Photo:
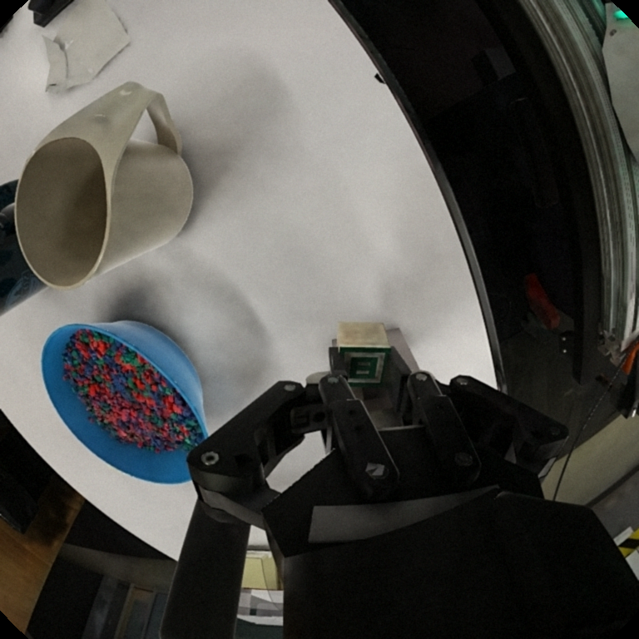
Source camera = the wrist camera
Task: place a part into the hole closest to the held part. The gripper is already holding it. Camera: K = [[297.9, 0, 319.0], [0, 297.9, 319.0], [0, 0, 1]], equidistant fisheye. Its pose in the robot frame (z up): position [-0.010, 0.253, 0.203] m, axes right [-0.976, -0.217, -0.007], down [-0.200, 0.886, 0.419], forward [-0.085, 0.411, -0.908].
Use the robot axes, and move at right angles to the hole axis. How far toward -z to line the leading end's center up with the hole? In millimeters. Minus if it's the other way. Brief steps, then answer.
Move to the right ≈ 15.9 mm, along [-0.91, -0.40, 0.07]
Move away from the viewer ≈ -14.8 mm, along [-0.06, -0.03, -1.00]
z: 15.9 × 0.07 + -14.8 × -1.0 = 15.9 mm
Answer: -15.9
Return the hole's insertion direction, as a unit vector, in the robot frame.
[-0.40, 0.92, 0.00]
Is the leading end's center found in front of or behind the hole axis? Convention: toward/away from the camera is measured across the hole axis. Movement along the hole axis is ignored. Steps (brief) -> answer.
Leading end at (358, 372), hole at (387, 391)
Gap along the axis ≈ 6.2 mm
Pushed straight in, it lands at (360, 379)
Its miss has a component of 15.0 px away from the viewer
Scale that way ≈ 1.01 px/mm
Offset = 15.0 / 1.01 = 14.9 mm
Answer: Behind
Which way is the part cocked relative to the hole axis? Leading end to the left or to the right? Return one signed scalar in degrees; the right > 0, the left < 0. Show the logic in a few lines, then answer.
Leading end at (358, 372)
20 mm back along its center line: (362, 345)
If it were straight, that would be at (354, 344)
The difference has a component of 7.4 px to the right
At about 1.71 px/mm, that's 7.4 / 1.71 = 4.3 mm
Its back end leans asin(4.3 / 20) = 12° that way, so its leading end points to the left
Answer: -12
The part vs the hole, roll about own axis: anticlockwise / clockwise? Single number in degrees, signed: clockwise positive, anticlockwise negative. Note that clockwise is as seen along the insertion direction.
1
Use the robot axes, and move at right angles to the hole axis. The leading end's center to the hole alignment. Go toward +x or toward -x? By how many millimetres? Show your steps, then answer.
Move to the right ≈ 15.9 mm, along [-0.91, -0.40, 0.07]
Move away from the viewer ≈ -14.8 mm, along [-0.06, -0.03, -1.00]
x: 15.9 × -0.91 + -14.8 × -0.06 = -13.6 mm
Answer: 13.6 mm -x
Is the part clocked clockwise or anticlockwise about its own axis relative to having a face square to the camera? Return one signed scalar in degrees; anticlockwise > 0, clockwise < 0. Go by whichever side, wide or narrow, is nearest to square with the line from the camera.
9
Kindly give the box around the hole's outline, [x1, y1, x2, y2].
[360, 372, 418, 412]
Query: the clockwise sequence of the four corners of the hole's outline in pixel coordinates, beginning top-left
(360, 380), (406, 372), (418, 402), (366, 412)
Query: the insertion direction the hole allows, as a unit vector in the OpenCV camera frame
[0.19, 0.89, 0.41]
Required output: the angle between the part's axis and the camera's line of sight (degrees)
51
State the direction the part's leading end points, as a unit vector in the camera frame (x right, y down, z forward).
[-0.02, 0.87, 0.50]
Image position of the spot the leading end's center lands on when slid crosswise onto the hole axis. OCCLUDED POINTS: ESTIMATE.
(386, 383)
